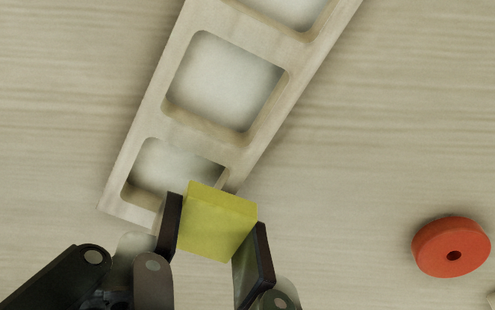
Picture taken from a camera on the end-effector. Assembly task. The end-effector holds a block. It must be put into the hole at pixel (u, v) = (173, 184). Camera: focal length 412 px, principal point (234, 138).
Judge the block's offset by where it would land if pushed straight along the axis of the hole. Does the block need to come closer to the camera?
Yes.
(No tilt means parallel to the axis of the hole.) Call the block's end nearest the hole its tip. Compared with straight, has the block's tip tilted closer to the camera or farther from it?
Closer to the camera.
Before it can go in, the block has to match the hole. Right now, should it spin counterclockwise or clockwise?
clockwise
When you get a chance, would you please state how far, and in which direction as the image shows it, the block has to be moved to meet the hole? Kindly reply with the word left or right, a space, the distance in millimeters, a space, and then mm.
left 18.0 mm
